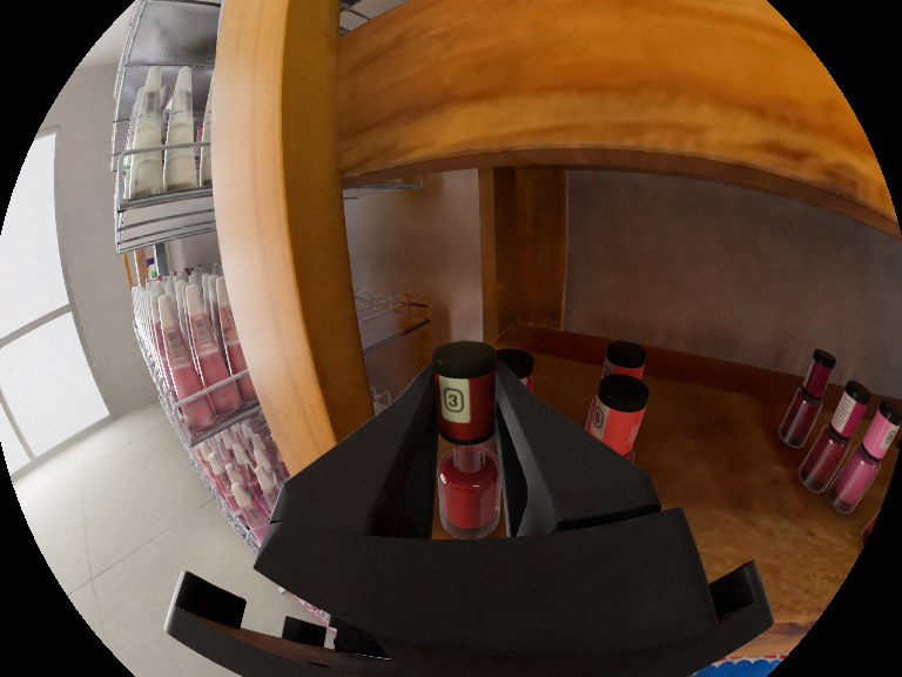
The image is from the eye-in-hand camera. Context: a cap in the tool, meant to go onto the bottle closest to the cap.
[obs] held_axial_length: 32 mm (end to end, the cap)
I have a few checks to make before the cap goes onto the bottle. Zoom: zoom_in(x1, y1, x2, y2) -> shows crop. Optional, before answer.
zoom_in(380, 280, 570, 470)
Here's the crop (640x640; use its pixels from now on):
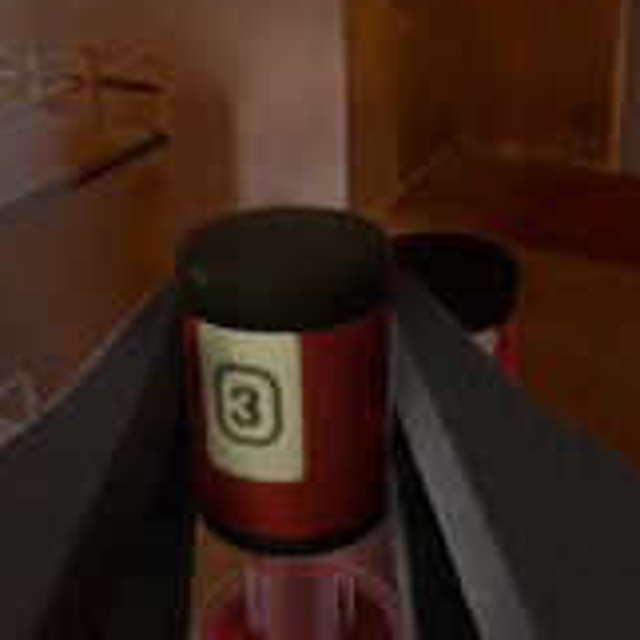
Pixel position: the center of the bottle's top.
(300, 546)
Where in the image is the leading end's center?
(294, 500)
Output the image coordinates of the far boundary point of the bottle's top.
(299, 511)
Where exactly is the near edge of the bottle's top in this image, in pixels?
(300, 584)
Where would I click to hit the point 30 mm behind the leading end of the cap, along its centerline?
(283, 254)
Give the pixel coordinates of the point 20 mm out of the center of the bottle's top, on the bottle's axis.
(297, 409)
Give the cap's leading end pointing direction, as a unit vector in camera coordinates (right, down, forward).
[0.06, 0.95, 0.31]
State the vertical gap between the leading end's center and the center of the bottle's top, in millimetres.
8.7 mm
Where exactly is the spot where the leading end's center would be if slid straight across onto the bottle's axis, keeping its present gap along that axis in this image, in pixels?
(299, 490)
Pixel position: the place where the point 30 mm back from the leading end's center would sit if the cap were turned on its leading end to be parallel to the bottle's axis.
(288, 264)
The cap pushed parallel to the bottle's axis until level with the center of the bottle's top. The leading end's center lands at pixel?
(295, 556)
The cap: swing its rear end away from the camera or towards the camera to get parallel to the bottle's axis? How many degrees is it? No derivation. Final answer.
Towards, 5°
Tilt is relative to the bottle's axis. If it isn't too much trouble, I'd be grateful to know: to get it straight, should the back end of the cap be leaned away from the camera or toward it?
Toward
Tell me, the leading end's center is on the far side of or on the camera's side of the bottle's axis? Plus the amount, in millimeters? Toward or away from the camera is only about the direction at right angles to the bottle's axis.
Camera's side, 1.8 mm
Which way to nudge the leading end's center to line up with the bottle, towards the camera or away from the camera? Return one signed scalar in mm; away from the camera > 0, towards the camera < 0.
1.8
